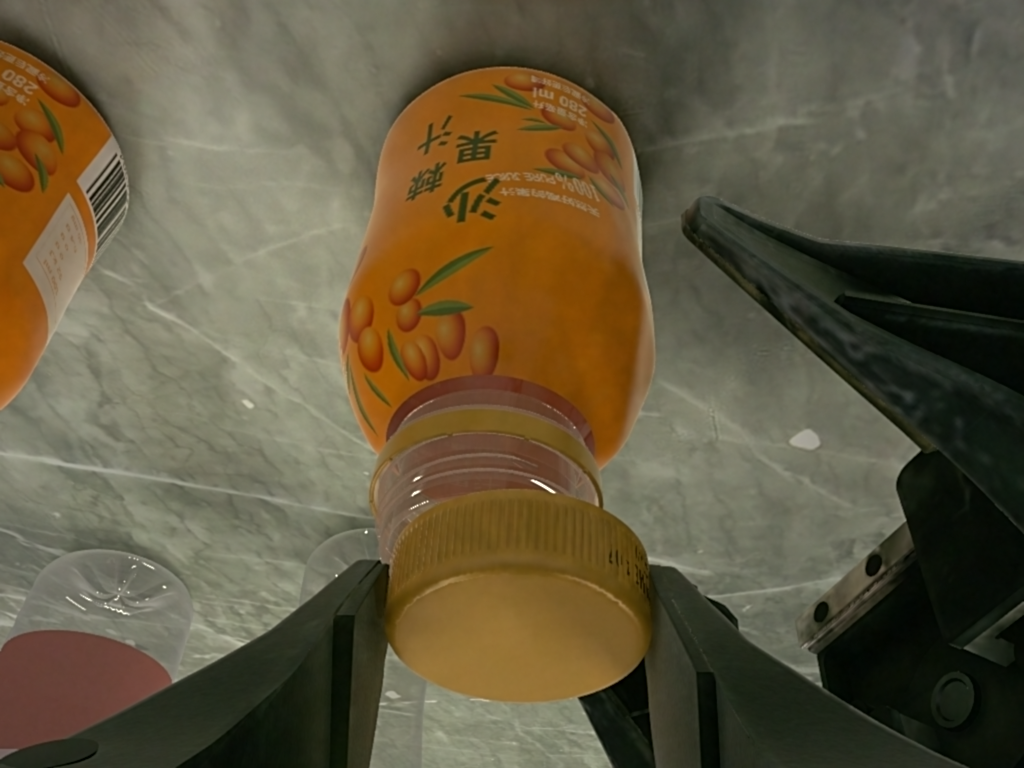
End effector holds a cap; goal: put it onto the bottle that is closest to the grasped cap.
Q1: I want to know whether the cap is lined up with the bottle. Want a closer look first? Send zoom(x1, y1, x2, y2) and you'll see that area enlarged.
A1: zoom(290, 208, 850, 768)
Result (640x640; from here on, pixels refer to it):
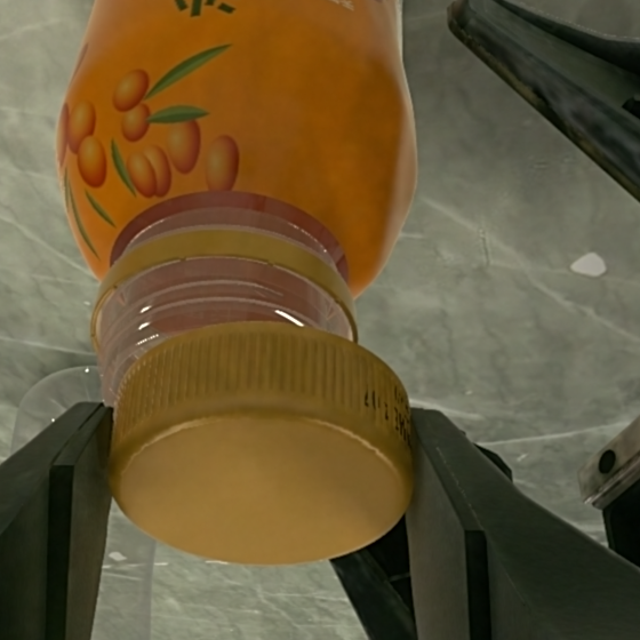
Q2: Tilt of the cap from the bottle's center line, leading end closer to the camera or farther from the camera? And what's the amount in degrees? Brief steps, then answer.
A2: Leading end at (262, 413)
10 mm back along its center line: (260, 477)
If it were straight, that would be at (260, 478)
The difference has a component of 0.7 px closer to the camera
At about 3.95 px/mm, that's 0.7 / 3.95 = 0.2 mm
Its rear end leans asin(0.2 / 10) = 1° that way, so its leading end points farther from the camera
Answer: 1° farther
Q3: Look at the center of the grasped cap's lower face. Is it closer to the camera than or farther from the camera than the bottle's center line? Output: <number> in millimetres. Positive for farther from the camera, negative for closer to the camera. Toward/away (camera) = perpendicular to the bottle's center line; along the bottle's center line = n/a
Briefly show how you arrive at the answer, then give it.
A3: Leading end at (262, 413), bottle at (219, 400)
Gap along the axis ≈ 4.5 mm
Pushed straight on, it lands at (263, 386)
Its miss has a component of 16.6 px closer to the camera
Scale that way ≈ 4.03 px/mm
Offset = 16.6 / 4.03 = 4.1 mm
Answer: -4.1
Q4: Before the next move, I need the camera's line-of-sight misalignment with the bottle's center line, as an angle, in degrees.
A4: 56
